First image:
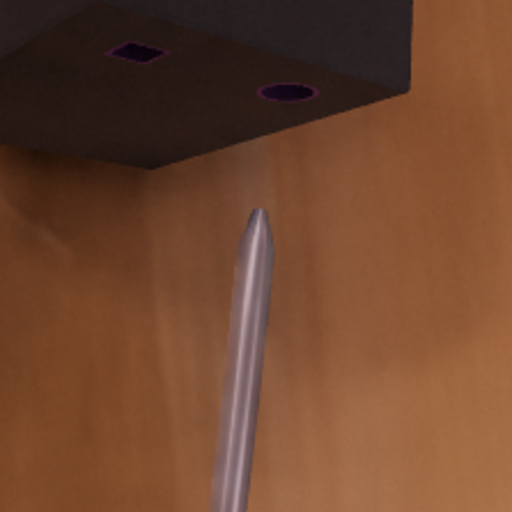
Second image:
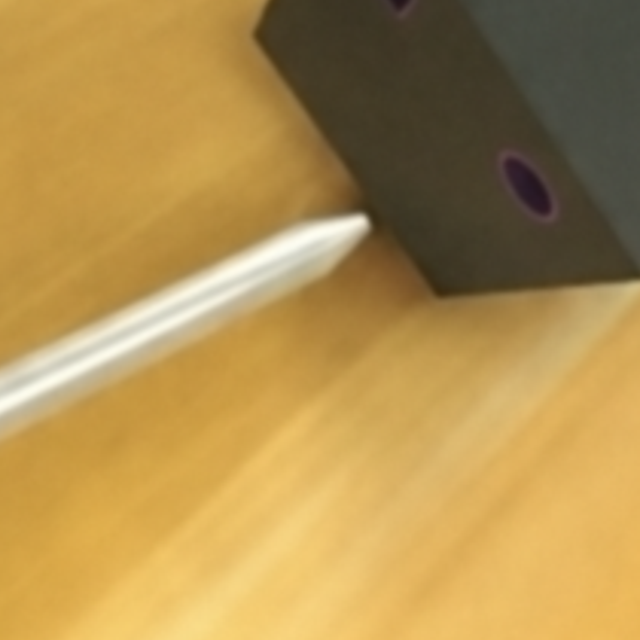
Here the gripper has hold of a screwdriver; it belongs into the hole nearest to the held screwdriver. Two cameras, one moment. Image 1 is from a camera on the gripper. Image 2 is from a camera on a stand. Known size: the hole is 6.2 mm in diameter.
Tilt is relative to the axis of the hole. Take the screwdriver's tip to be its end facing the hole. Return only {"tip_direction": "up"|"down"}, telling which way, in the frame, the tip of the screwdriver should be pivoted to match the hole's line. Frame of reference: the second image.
{"tip_direction": "up"}
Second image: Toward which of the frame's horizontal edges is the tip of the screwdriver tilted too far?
Toward the bottom edge
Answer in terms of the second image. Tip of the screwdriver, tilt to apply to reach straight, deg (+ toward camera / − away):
2°
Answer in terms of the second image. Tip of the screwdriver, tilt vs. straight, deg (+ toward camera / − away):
-2°
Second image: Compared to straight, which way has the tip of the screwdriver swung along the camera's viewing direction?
Away from the camera
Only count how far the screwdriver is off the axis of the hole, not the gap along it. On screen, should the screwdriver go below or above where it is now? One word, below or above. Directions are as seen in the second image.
below
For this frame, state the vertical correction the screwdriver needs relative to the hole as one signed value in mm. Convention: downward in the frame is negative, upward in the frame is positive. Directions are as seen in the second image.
-6 mm
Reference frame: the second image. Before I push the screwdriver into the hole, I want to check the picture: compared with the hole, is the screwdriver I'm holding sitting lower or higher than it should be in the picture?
higher
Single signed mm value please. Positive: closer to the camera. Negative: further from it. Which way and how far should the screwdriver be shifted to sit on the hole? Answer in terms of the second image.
-3
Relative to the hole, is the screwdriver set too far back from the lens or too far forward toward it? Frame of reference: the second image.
Too far forward toward the lens, 3 mm.
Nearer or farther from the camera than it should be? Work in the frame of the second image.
nearer
